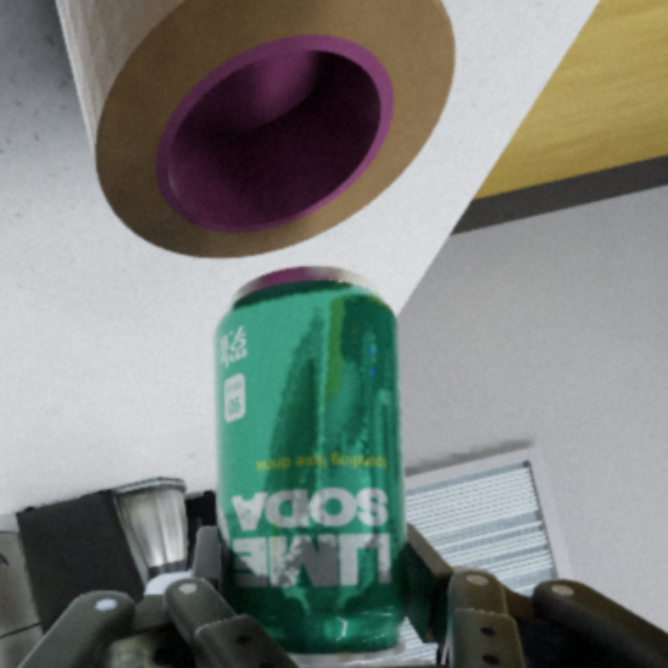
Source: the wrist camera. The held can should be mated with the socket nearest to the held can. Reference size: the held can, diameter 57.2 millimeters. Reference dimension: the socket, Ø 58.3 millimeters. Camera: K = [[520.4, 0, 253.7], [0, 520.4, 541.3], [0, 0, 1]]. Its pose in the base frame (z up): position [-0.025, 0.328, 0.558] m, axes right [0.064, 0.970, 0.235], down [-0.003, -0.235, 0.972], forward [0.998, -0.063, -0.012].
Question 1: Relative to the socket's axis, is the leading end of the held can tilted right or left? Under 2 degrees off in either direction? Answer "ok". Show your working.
Leading end at (302, 307)
50 mm back along its center line: (308, 465)
If it were straight, that would be at (340, 461)
The difference has a component of 31.9 px left
At about 3.26 px/mm, that's 31.9 / 3.26 = 9.8 mm
Its back end leans asin(9.8 / 50) = 11° that way, so its leading end points right
Final answer: Right

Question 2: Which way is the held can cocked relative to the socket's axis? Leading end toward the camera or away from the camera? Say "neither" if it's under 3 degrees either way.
Away

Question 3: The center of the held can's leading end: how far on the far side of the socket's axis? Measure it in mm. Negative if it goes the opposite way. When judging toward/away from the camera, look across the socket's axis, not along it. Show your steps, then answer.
Leading end at (302, 307), socket at (273, 155)
Gap along the axis ≈ 32.8 mm
Pushed straight in, it lands at (277, 206)
Its miss has a component of 48.9 px away from the camera
Scale that way ≈ 2.25 px/mm
Offset = 48.9 / 2.25 = 21.7 mm
Final answer: 21.7

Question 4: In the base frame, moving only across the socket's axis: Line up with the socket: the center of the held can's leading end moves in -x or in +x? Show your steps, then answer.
Move right ≈ 2.3 mm, along [-0.14, 0.99, 0.00]
Move away from the camera ≈ -21.8 mm, along [0.99, 0.14, 0.00]
x: 2.3 × -0.14 + -21.8 × 0.99 = -21.9 mm
Final answer: -x

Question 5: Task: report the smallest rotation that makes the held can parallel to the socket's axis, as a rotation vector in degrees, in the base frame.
[-12, 2, 0]

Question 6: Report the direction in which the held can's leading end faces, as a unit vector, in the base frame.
[0.04, 0.20, -0.98]

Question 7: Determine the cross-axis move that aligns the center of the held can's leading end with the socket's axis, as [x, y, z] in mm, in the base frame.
[-21.9, -0.7, 0.0]

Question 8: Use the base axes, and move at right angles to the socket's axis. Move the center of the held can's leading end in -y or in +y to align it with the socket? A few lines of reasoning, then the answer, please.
Move right ≈ 2.3 mm, along [-0.14, 0.99, 0.00]
Move away from the camera ≈ -21.8 mm, along [0.99, 0.14, 0.00]
y: 2.3 × 0.99 + -21.8 × 0.14 = -0.8 mm
Final answer: -y
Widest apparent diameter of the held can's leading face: 153 px
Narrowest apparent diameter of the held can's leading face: 74 px
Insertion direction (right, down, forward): [-0.24, -0.97, 0.01]
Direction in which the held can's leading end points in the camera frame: [-0.03, -1.00, 0.04]
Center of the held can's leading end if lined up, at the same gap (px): (302, 271)
